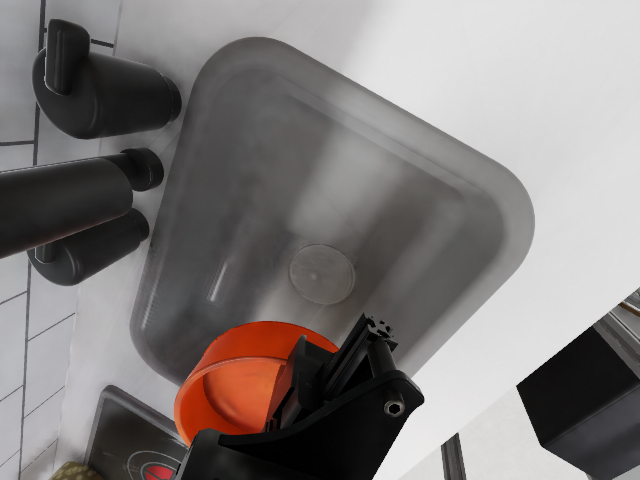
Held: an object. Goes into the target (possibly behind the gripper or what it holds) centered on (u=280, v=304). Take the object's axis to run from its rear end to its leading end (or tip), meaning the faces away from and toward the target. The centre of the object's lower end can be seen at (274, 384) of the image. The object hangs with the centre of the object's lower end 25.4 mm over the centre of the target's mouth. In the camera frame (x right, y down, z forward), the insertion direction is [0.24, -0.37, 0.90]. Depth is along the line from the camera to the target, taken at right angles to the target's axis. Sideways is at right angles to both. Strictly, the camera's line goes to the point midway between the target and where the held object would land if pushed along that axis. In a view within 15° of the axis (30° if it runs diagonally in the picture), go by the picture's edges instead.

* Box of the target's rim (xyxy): [131, 36, 541, 462]
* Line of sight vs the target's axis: 39.8°
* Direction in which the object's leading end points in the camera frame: [0.02, -0.41, 0.91]
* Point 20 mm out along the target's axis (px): (266, 324)
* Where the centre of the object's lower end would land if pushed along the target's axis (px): (289, 352)
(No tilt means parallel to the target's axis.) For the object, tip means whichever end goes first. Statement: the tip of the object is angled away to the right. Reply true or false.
false
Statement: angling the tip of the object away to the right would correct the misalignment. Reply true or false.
true
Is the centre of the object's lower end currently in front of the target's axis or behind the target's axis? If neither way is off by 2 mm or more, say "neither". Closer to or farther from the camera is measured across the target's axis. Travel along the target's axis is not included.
Behind
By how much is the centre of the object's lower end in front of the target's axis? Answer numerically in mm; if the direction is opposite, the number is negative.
-30.1
